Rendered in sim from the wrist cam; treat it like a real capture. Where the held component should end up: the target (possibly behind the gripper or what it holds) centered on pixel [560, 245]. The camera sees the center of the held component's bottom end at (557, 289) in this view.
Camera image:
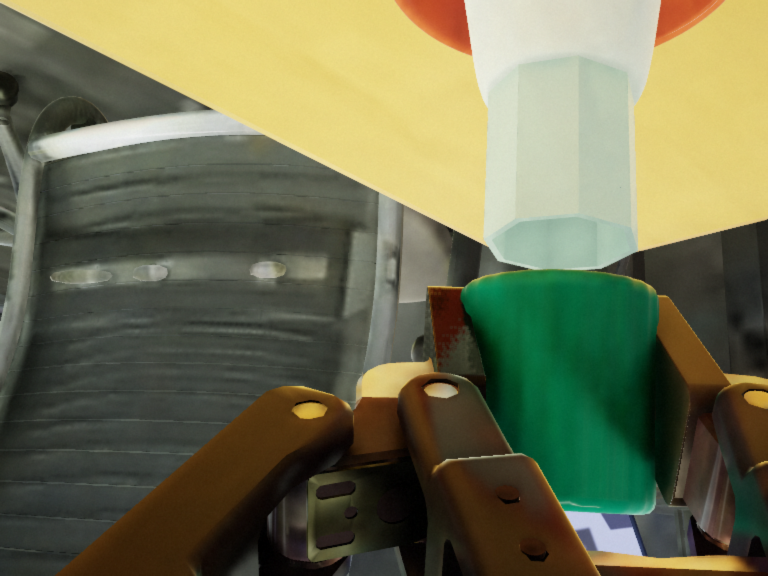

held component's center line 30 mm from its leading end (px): (554, 459)
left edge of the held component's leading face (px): (461, 287)
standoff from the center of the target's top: 10.8 mm
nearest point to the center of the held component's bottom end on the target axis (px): (560, 299)
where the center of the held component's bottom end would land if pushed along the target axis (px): (557, 233)
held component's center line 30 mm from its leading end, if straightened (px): (558, 457)

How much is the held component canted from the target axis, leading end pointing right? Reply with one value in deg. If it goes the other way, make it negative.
1.1

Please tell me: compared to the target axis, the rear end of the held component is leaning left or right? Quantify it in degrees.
left, 1.1°

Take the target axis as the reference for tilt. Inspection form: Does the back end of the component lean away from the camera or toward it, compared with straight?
The back end leans 7.4° away from the camera.

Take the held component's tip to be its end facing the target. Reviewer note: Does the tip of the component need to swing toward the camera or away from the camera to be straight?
The tip needs to swing 7.4° away from the camera.

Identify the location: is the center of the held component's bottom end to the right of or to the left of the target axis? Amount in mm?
left, 0.5 mm

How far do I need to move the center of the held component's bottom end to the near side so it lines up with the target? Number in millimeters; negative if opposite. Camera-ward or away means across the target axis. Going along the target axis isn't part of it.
-5.6

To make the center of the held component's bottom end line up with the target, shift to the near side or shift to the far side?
far side
